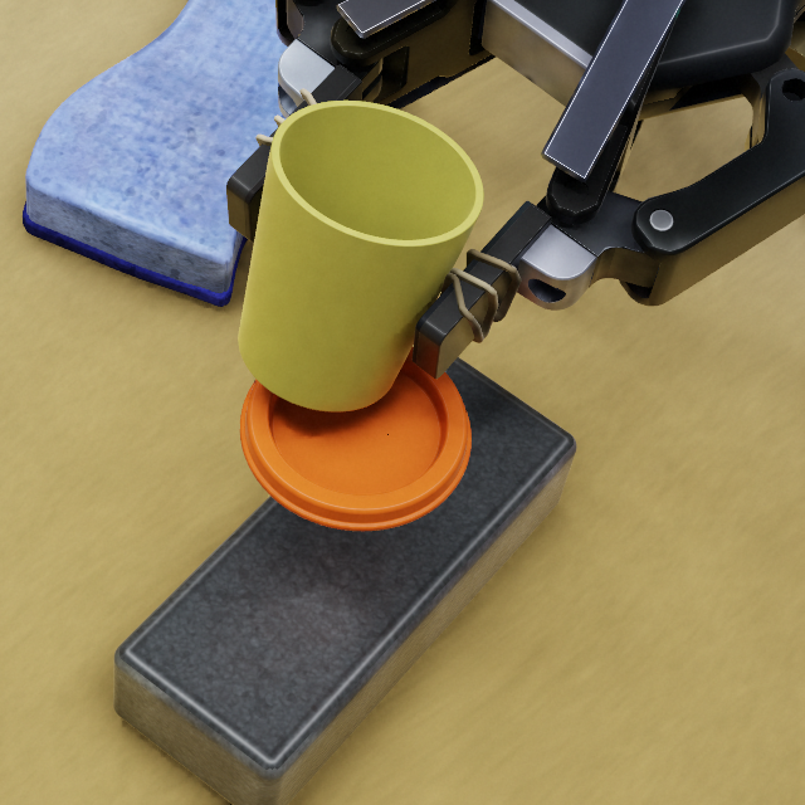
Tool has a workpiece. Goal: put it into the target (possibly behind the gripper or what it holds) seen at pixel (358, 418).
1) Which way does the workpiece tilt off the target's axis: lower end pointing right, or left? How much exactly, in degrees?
Left, 8°
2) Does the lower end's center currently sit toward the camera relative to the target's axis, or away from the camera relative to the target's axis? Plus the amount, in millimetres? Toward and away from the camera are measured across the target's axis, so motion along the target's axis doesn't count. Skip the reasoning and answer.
Away, 9.9 mm
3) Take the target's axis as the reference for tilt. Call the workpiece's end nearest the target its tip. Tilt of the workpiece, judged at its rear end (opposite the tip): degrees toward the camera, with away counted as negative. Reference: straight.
-11°
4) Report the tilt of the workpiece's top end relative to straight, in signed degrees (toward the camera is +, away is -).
-11°
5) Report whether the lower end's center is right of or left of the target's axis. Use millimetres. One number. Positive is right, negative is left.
-11.1
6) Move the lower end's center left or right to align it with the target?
Right
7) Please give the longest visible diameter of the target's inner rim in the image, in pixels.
178 px
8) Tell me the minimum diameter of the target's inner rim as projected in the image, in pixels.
145 px
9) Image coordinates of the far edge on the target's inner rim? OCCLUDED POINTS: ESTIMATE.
(368, 346)
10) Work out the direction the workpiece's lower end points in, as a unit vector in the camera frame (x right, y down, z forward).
[-0.26, 0.68, 0.68]
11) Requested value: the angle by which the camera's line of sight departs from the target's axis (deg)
35°
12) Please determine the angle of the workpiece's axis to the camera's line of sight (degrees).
47°
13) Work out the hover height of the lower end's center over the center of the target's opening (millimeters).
7.8 mm
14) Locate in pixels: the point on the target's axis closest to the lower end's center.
(361, 398)
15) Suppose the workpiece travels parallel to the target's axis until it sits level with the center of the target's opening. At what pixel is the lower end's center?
(314, 374)
